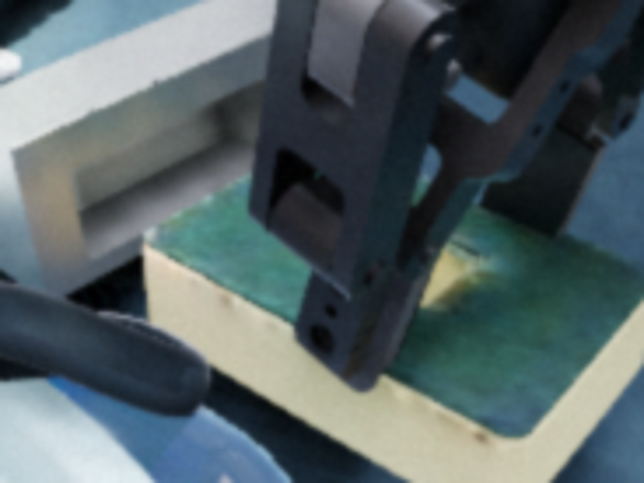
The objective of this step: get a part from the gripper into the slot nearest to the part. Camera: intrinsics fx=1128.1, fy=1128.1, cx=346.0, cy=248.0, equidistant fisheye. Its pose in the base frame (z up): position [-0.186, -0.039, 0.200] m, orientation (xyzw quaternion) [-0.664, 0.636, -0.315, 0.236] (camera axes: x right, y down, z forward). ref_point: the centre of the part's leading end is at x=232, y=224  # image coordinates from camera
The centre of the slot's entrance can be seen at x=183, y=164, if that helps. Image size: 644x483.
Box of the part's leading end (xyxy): [137, 136, 312, 321]
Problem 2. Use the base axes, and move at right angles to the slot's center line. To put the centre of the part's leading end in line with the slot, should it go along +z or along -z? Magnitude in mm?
+z, 10 mm
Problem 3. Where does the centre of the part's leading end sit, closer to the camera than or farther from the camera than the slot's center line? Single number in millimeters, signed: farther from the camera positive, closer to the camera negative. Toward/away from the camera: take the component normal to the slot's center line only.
5
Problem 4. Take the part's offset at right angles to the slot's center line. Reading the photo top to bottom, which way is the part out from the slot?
Toward the bottom
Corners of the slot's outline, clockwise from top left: x=67, y=171, x=271, y=74, x=282, y=159, x=89, y=262
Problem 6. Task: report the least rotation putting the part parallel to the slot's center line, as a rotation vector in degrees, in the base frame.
[-5, 2, -6]
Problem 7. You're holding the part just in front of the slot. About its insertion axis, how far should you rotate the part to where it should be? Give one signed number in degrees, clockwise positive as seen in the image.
-3°
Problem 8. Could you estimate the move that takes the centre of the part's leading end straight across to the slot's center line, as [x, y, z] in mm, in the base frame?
[3.7, 0.3, 9.7]
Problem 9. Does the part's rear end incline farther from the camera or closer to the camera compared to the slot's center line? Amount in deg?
Farther, 8 deg
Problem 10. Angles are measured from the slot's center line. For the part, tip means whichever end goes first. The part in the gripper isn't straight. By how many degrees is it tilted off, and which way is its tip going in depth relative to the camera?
8°, tip toward the camera
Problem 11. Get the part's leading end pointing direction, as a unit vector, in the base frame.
[0.62, 0.76, -0.19]
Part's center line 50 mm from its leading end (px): x=381, y=295
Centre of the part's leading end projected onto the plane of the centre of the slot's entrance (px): x=181, y=199
